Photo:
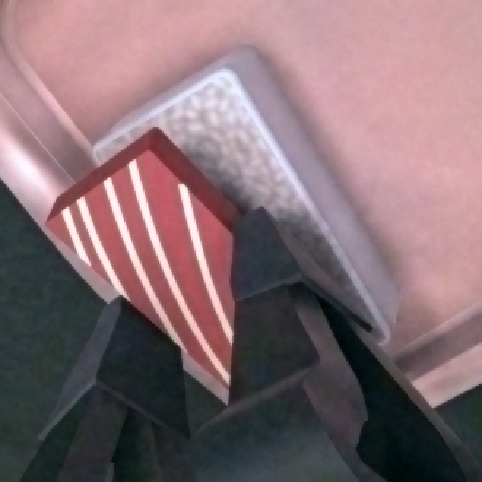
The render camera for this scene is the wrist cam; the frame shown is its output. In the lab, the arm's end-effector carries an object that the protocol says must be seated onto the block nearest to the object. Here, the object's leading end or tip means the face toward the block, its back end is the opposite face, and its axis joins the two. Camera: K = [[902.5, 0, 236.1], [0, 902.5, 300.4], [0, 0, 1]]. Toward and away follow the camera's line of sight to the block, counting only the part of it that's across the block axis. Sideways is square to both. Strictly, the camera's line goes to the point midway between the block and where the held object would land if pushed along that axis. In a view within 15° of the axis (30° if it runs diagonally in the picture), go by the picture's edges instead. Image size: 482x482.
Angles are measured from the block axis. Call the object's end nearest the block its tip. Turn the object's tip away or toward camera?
away
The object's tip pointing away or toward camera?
toward
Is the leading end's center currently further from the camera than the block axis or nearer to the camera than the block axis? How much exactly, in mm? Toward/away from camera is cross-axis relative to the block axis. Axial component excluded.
Further, 3 mm
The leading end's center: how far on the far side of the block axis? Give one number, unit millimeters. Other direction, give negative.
3
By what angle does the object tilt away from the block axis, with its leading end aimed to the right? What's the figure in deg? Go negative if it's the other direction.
-13
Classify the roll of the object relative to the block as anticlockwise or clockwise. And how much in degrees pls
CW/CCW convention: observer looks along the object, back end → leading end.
Anticlockwise, 6°
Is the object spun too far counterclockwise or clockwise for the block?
Counterclockwise
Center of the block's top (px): (242, 248)
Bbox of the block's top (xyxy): [86, 67, 393, 397]
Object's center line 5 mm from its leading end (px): (223, 296)
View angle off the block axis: 30°
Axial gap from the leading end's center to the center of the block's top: 11 mm
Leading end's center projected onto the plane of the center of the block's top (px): (238, 258)
